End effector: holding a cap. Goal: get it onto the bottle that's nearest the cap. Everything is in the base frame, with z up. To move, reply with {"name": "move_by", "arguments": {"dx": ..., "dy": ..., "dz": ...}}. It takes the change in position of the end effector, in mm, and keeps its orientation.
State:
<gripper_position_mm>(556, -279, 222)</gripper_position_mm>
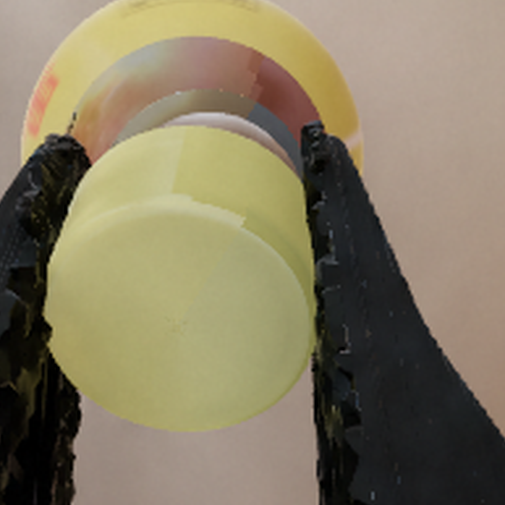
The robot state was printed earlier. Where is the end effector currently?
(556, -279, 222)

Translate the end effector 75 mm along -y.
{"name": "move_by", "arguments": {"dx": 0, "dy": -75, "dz": 0}}
